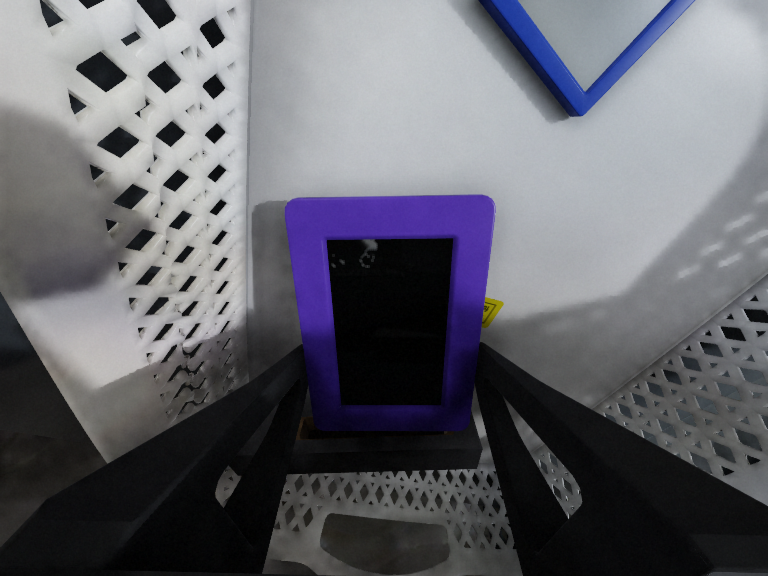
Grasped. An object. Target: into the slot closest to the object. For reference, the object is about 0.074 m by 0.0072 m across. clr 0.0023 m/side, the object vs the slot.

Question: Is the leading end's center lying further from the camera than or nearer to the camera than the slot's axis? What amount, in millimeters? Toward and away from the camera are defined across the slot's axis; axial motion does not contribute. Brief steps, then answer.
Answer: Leading end at [391, 426], slot at [372, 425]
Gap along the axis ≈ 12.4 mm
Pushed straight in, it lands at [392, 438]
Its miss has a component of 17.1 px nearer to the camera
Scale that way ≈ 1.92 px/mm
Offset = 17.1 / 1.92 = 8.9 mm
Final answer: 8.9 mm nearer
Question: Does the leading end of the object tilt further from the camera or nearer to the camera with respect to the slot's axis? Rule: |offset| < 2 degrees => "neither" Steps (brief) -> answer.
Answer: If it were straight, the object would be seen about 28° from end-on
It's seen about 42° from end-on
Its tail end leans 42 - 28 = 14° further from the camera, so its leading end points nearer to the camera
Final answer: Nearer
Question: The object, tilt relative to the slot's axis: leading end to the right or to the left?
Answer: Left
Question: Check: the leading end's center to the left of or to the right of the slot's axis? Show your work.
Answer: Leading end at [391, 426], slot at [372, 425]
Gap along the axis ≈ 12.4 mm
Pushed straight in, it lands at [392, 438]
Its miss has a component of 17.4 px to the right
Scale that way ≈ 1.9 px/mm
Offset = 17.4 / 1.9 = 9.2 mm
Final answer: Right
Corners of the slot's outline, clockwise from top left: [304, 417], [443, 412], [448, 434], [298, 439]
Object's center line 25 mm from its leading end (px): [390, 384]
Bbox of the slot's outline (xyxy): [298, 412, 448, 439]
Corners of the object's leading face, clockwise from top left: [321, 420], [461, 420], [465, 432], [317, 432]
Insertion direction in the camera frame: [0.08, 0.83, 0.55]
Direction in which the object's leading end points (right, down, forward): [0.02, 0.94, 0.33]
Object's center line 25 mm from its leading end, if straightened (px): [387, 395]
